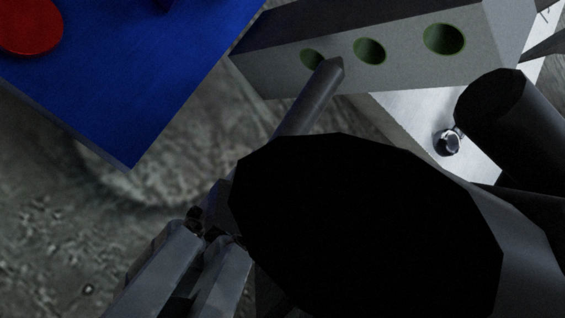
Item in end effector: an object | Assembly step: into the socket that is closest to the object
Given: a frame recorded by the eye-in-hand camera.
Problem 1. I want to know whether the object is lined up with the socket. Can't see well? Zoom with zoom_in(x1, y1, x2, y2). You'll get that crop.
zoom_in(270, 0, 440, 170)
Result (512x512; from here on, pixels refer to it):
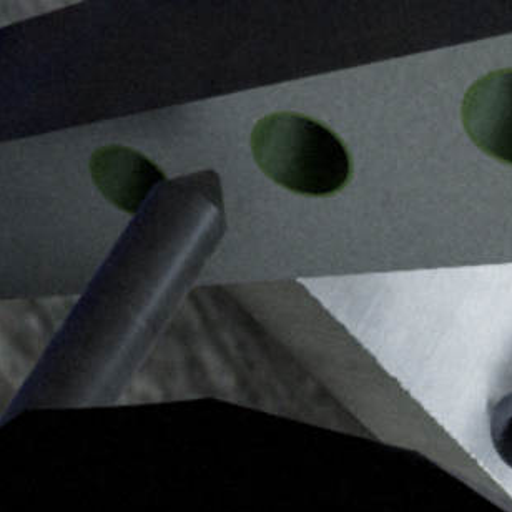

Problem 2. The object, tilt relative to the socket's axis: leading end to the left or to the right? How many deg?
Right, 1°

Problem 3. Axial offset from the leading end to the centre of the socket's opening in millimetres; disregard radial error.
13.0 mm

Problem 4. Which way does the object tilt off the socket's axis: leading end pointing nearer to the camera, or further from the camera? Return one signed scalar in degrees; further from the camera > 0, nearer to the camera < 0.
-13

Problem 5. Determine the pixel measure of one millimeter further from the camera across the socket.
4.8

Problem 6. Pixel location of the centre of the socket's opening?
(301, 155)

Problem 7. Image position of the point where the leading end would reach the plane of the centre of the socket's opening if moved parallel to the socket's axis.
(252, 111)

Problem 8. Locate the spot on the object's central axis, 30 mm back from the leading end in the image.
(99, 348)

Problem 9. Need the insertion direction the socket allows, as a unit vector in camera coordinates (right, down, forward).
[0.49, -0.78, 0.39]

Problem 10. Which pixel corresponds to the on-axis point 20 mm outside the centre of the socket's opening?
(241, 253)

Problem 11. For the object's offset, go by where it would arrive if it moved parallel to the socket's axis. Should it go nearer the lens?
No

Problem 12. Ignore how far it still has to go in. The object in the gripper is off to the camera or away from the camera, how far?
To the camera, 2.6 mm.

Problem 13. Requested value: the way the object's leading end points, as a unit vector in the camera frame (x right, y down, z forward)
[0.54, -0.83, 0.17]

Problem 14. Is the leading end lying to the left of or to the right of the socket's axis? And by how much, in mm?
Left, 9.2 mm

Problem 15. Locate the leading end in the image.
(213, 173)
